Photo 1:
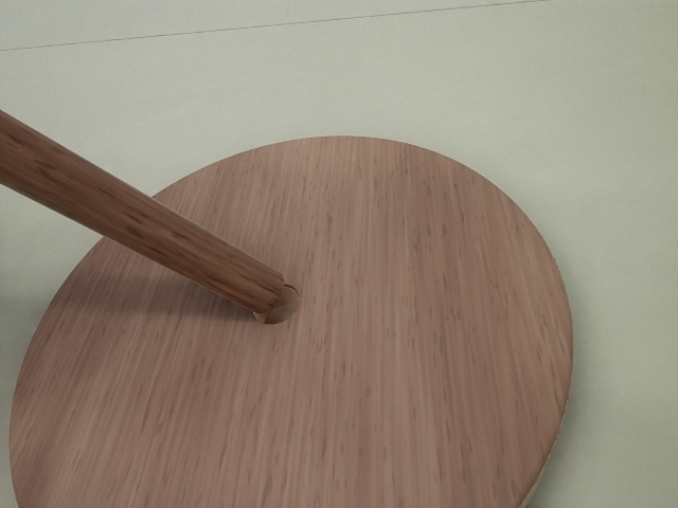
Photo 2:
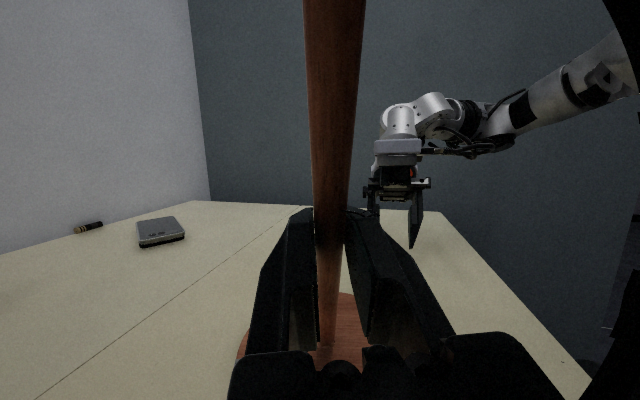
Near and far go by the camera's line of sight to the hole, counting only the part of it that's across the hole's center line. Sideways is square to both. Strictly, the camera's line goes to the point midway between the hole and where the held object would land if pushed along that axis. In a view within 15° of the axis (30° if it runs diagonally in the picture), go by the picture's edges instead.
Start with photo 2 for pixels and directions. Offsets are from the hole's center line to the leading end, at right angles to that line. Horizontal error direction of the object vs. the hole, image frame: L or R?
R
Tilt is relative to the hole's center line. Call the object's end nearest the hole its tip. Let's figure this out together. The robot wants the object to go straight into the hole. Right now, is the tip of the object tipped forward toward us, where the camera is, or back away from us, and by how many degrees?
Back away from us, 33 degrees.
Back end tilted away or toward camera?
toward
